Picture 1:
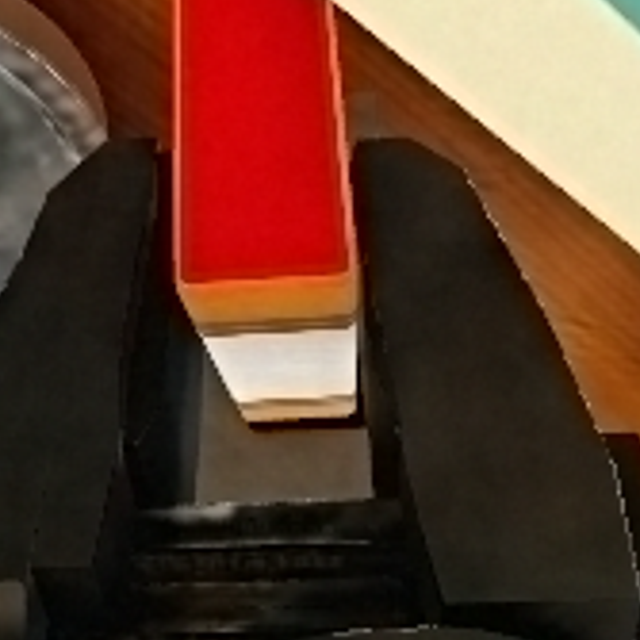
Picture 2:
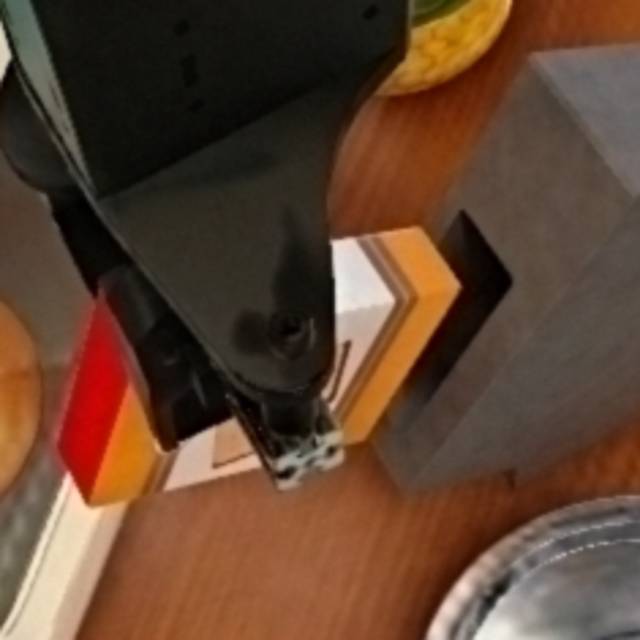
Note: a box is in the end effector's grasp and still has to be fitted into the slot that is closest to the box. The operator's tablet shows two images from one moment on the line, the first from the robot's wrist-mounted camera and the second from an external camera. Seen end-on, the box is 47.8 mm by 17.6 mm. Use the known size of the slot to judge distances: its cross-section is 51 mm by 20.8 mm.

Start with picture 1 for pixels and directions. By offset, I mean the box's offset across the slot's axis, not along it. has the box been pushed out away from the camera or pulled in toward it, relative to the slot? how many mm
pulled in toward the camera, 2 mm
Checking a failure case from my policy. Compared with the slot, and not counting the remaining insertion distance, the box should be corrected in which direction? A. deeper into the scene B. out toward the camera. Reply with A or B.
A
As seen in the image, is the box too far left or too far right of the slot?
Too far left
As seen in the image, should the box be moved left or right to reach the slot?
Right
